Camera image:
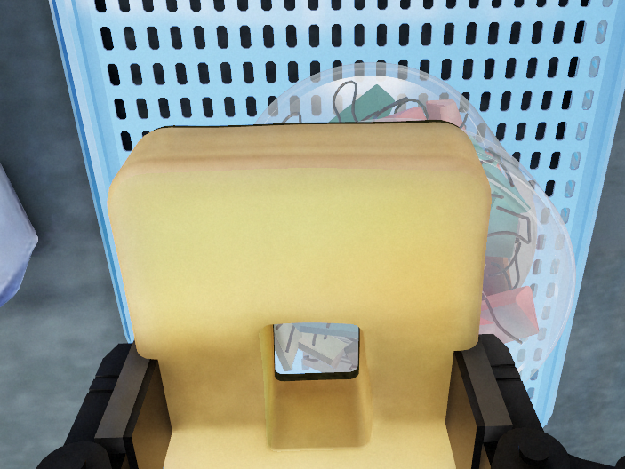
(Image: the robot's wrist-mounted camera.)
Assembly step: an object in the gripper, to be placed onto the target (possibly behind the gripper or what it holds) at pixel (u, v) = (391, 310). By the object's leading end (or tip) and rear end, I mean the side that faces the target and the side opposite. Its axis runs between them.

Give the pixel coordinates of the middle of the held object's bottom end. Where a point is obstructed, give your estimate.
x=310, y=322

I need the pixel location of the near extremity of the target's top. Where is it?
x=378, y=136

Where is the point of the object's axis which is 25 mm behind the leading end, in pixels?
x=309, y=397

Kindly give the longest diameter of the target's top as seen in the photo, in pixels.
378 px

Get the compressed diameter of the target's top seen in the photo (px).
300 px

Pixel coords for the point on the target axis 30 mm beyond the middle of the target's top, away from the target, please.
x=409, y=394

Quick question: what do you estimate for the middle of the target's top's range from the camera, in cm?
16.5 cm

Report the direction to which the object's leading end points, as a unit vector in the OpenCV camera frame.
[-0.04, -0.50, 0.86]

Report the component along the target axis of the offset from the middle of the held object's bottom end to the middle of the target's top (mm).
4.2 mm

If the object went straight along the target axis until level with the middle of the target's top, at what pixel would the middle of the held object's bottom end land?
x=309, y=312

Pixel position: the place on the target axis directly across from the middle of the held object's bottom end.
x=393, y=320

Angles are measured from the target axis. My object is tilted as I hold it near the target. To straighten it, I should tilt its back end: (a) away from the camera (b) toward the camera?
b

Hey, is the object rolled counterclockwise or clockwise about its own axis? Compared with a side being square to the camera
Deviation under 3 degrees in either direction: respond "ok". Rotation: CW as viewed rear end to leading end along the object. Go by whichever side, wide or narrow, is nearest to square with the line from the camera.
ok

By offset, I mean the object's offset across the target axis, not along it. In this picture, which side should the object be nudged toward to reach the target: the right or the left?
It should be nudged toward the right.

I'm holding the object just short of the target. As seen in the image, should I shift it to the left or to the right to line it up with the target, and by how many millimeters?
To the right, 21.5 mm

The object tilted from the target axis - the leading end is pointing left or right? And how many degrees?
Right, 1 degree

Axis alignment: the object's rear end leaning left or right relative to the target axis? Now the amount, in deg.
Left, 1 degree

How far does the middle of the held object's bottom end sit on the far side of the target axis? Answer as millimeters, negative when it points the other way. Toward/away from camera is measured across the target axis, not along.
-2.5

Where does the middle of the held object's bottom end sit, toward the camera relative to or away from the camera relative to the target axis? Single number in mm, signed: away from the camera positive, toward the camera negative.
-2.5
